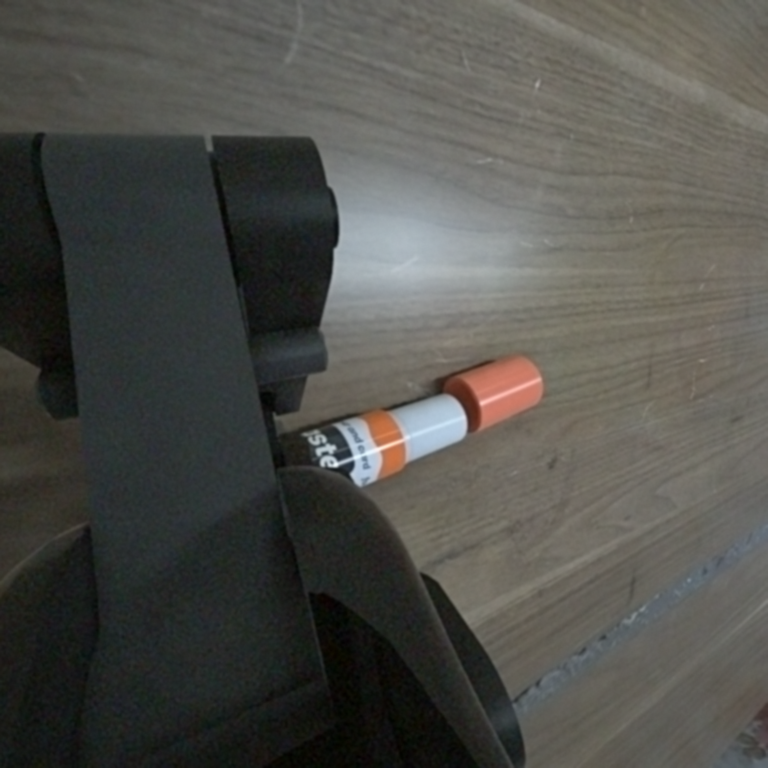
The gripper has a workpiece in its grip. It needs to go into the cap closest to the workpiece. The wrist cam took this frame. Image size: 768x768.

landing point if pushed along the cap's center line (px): (460, 412)
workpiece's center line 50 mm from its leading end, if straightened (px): (341, 462)
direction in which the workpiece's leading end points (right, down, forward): [0.83, -0.23, 0.51]
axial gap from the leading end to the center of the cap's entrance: 6.0 mm

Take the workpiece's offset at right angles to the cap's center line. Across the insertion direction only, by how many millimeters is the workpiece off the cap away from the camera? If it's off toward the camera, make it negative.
+2.5 mm
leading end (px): (449, 417)
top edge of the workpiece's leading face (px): (440, 394)

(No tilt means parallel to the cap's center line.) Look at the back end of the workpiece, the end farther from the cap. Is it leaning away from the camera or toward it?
Toward it
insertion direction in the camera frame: [0.86, -0.29, 0.41]
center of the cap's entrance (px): (461, 405)
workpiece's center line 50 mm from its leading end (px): (345, 455)
